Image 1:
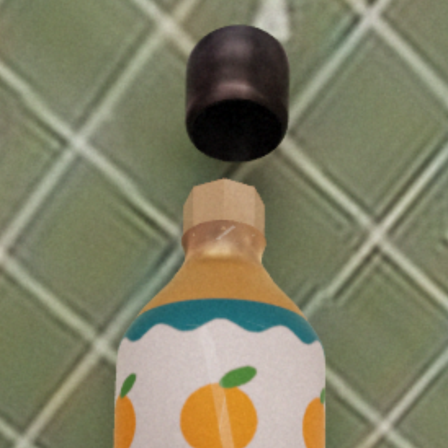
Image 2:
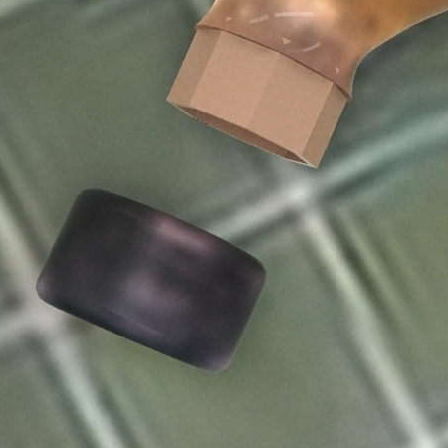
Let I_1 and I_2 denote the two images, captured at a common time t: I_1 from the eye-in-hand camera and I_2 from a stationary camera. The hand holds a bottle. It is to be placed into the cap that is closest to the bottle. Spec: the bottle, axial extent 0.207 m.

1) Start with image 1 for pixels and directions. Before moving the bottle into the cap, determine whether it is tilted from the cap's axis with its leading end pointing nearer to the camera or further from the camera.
Further

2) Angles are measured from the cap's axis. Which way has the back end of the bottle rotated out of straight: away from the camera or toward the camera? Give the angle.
Toward the camera, 5.4°

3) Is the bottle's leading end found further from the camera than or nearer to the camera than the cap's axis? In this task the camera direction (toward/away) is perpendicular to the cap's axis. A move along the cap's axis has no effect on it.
Further

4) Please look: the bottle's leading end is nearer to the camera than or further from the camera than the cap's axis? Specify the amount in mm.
Further, 4.7 mm

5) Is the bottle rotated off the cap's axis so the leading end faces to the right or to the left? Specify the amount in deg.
0.0°

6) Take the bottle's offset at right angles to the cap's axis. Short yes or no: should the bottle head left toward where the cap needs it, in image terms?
No
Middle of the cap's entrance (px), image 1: x=236, y=133
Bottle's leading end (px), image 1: x=224, y=205
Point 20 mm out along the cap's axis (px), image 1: x=235, y=207
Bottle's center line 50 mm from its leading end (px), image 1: x=220, y=370
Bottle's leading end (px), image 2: x=242, y=135
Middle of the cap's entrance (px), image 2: x=176, y=227
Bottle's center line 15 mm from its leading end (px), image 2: x=282, y=45
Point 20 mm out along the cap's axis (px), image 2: x=231, y=103
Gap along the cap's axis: 17.2 mm
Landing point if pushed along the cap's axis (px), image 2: x=195, y=238
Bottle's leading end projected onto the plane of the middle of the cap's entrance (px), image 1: x=225, y=144
